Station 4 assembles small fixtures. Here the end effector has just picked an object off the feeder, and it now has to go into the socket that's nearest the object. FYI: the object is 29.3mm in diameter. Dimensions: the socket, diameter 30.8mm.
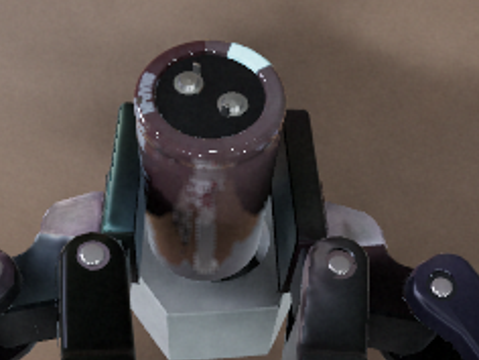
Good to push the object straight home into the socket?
Not yet. Swing the object's back end 8° away from the viewer, pivoting on its leading end. Move the object 3 mm to the right and 6 mm away from the viewer. Then slide it straight in.
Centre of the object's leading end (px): (204, 232)
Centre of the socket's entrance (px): (214, 236)
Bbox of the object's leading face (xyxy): [148, 186, 259, 282]
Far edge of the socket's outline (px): (216, 194)
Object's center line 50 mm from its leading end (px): (209, 124)
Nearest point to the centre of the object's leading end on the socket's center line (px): (215, 216)
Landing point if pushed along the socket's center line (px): (203, 252)
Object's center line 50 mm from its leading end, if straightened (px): (208, 97)
